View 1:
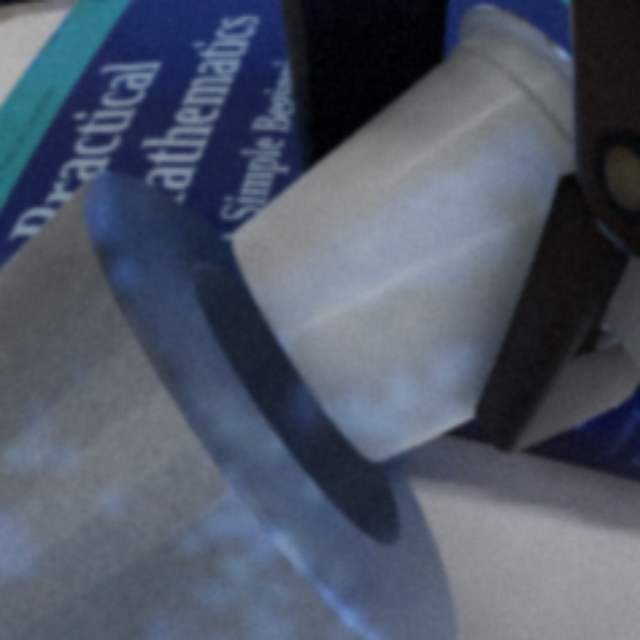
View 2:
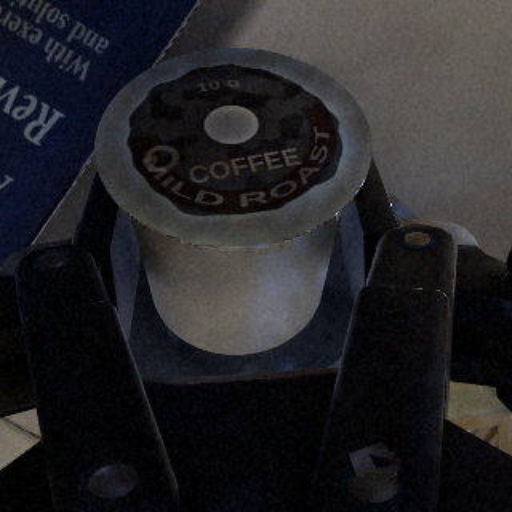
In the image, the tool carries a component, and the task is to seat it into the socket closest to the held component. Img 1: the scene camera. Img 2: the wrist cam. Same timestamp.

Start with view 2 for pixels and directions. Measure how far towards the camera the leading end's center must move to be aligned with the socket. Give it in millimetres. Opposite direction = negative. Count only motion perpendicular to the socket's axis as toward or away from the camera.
0

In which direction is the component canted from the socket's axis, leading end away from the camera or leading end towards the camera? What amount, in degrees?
towards, 1.9 deg

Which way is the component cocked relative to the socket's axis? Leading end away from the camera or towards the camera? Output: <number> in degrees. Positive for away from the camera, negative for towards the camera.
-1.9

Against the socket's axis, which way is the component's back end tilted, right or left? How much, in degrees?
right, 3.5 deg

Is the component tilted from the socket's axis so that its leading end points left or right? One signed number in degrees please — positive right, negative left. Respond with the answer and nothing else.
-3.5

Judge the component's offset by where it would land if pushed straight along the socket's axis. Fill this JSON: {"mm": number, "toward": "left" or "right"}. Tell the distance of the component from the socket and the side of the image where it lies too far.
{"mm": 6, "toward": "left"}
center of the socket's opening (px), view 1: [307, 396]
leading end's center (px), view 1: [309, 345]
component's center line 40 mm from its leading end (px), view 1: [546, 193]
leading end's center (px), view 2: [237, 283]
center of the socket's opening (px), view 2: [265, 290]
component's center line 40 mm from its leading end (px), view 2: [234, 157]
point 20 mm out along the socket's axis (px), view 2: [260, 236]
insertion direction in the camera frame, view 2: [0.06, 0.63, 0.77]
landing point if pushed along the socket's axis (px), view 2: [238, 293]
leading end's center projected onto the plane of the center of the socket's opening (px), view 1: [287, 362]
